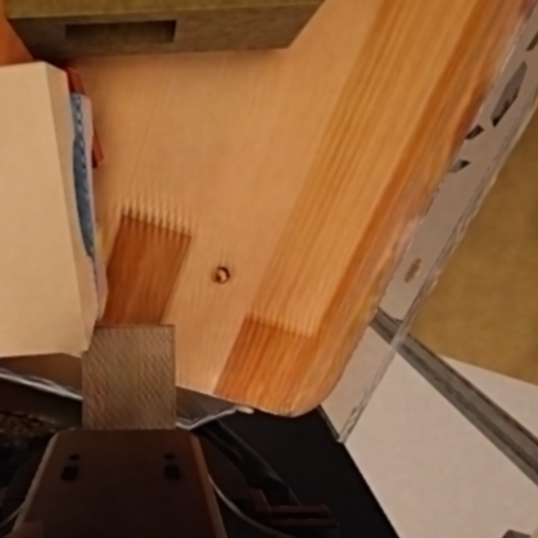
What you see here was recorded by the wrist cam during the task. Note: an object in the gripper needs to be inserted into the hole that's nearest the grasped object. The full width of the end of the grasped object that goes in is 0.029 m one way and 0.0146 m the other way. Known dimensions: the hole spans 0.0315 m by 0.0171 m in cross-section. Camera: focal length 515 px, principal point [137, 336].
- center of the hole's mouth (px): [118, 34]
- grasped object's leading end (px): [128, 325]
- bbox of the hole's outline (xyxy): [56, 19, 176, 47]
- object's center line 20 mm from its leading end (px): [129, 386]
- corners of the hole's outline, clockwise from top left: [56, 25], [176, 19], [173, 42], [66, 47]
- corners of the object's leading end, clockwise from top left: [81, 326], [85, 325], [171, 324], [175, 325]
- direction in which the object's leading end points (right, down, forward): [-0.02, -1.00, -0.04]
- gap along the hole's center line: 83.1 mm
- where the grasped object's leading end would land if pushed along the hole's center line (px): [117, 43]
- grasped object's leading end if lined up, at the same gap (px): [129, 329]
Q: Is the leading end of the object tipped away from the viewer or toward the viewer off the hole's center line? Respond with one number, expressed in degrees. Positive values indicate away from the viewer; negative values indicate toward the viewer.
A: 9
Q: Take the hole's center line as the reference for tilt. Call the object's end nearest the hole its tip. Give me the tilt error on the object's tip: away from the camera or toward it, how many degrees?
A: Away from the camera, 9°
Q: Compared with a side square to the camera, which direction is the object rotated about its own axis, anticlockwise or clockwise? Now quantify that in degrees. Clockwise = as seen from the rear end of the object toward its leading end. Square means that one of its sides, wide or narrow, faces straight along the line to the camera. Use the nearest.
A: anticlockwise, 1°
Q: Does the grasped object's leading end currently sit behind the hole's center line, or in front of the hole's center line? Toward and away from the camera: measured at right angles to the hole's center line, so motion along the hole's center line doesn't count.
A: behind
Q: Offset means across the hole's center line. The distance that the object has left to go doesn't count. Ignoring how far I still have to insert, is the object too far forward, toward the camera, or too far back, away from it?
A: It's too far back.
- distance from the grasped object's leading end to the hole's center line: 6.7 mm
